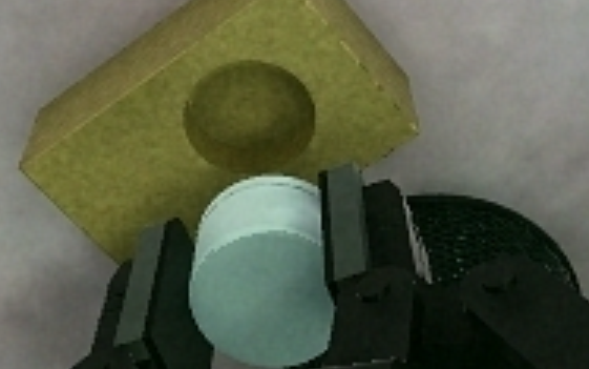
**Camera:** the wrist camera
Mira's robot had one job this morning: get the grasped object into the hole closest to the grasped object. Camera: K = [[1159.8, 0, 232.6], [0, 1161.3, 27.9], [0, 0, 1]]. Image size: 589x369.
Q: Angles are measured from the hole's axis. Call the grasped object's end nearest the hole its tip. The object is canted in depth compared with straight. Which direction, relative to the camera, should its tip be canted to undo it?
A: Toward the camera
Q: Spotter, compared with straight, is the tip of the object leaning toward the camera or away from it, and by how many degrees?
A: Away from the camera, 7.4°
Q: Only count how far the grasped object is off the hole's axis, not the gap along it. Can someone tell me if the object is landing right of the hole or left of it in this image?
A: It's landing right of it.
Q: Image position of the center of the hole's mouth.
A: (249, 119)
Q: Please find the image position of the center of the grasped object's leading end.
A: (274, 245)
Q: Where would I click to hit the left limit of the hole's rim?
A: (183, 118)
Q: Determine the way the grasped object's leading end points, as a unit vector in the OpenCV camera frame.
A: [0.07, -0.33, 0.94]
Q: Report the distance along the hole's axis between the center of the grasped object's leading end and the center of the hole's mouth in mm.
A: 47.3 mm
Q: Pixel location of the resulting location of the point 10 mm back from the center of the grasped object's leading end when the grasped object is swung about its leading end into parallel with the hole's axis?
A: (275, 278)
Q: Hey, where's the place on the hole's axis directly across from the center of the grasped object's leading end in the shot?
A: (246, 246)
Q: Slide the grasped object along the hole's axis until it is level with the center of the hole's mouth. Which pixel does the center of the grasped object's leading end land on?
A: (273, 117)
